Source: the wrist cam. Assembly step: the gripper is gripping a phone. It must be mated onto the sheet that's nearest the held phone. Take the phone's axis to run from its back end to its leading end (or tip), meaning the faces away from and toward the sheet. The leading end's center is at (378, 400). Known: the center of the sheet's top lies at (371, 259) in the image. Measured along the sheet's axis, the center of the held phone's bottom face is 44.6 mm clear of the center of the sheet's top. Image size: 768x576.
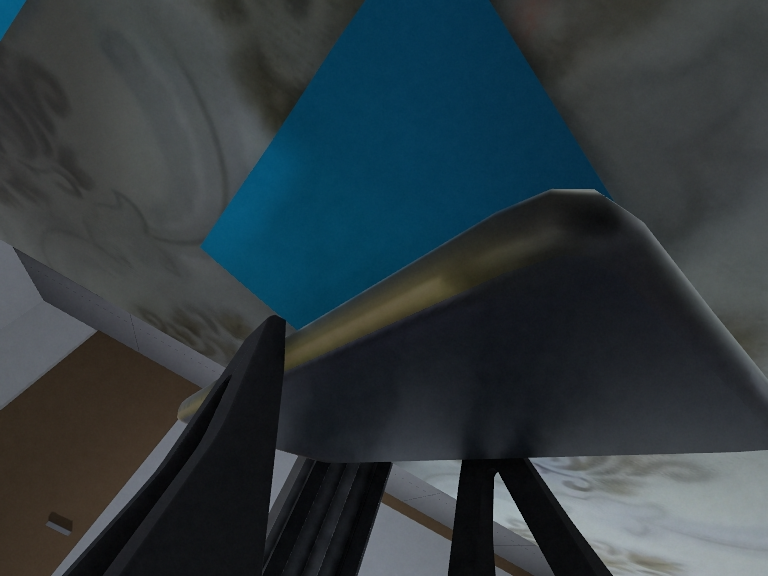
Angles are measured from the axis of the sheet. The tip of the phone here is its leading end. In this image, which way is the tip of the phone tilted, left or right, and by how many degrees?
Left, 14 degrees

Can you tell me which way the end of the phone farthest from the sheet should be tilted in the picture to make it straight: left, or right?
Left

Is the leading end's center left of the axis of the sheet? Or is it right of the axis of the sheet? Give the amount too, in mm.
right, 23.9 mm

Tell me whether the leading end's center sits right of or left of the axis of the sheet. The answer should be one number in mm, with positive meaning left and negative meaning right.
-23.9

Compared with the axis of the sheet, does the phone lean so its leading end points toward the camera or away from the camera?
toward

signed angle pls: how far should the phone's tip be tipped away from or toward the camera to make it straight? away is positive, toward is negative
+7°

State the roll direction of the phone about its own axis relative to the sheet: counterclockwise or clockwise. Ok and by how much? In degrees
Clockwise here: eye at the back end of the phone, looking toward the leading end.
counterclockwise, 1 deg

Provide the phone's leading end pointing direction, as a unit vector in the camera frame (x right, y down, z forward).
[0.14, -0.80, 0.58]

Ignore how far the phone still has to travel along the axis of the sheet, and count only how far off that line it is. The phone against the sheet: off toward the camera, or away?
away

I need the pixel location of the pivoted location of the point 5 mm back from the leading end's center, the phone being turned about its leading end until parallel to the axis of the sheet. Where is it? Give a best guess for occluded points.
(373, 415)

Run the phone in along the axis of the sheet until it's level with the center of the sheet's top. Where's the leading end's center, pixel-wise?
(416, 304)

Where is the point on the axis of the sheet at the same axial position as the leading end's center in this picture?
(316, 349)
